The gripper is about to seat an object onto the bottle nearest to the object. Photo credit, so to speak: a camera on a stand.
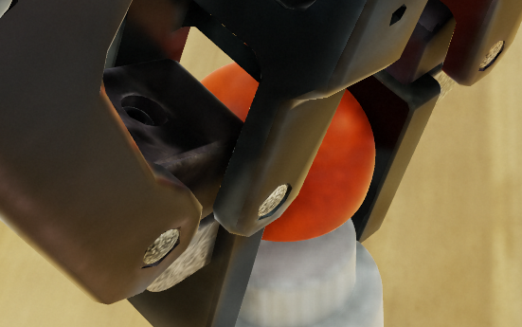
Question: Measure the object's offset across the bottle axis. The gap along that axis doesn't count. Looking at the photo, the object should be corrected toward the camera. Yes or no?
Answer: Yes
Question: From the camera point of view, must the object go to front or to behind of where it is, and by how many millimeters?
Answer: To front, 3.6 mm
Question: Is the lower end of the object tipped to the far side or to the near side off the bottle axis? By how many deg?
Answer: Far side, 8°
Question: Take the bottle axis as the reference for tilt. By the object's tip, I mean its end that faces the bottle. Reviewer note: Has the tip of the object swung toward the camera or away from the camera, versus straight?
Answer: The tip has swung 8° away from the camera.
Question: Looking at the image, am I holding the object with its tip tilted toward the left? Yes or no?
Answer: Yes
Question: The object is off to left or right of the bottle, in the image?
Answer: Left
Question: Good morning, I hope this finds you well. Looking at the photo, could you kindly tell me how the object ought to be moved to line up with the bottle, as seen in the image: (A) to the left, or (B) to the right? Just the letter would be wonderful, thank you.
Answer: B
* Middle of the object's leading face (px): [270, 161]
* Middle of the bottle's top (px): [284, 233]
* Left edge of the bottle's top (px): [211, 237]
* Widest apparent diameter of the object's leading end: 202 px
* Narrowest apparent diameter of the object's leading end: 151 px
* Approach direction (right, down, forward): [0.01, 0.72, 0.69]
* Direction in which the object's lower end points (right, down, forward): [-0.22, 0.61, 0.76]
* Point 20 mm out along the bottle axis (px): [279, 134]
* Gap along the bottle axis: 11.8 mm
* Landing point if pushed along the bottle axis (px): [274, 217]
